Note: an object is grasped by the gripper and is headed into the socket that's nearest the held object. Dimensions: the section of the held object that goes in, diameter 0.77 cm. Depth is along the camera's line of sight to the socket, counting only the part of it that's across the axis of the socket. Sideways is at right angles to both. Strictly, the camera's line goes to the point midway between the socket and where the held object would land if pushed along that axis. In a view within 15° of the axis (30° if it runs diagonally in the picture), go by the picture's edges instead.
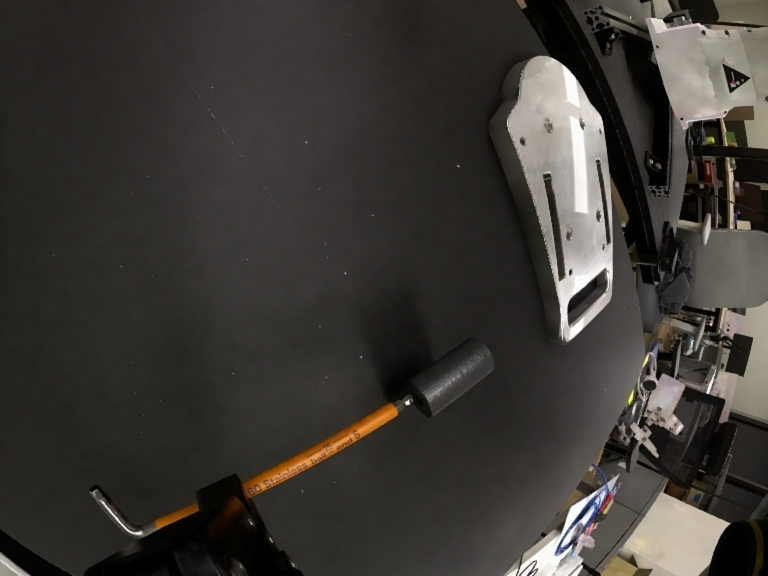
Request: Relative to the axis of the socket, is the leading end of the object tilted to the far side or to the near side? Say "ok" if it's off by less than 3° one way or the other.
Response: Far side

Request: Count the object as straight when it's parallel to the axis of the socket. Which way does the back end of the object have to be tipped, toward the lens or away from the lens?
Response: Away from the lens

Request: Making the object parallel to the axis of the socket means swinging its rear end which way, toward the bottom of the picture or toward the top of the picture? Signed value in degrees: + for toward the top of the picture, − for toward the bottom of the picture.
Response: -1.1

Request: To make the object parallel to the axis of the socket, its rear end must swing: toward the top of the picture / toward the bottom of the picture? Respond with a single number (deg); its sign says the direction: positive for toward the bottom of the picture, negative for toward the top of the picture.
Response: 1.1

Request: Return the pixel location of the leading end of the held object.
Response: (411, 397)

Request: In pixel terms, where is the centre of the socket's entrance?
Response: (418, 399)

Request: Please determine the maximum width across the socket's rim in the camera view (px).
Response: 16 px

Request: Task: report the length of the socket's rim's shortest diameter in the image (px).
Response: 5 px

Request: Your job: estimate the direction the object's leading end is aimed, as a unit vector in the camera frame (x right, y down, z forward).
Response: [0.80, -0.34, 0.50]

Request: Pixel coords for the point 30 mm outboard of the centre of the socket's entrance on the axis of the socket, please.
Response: (370, 431)

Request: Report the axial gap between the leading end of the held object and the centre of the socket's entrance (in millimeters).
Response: 3 mm

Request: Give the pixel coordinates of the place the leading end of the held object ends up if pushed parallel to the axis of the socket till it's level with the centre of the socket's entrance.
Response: (415, 394)
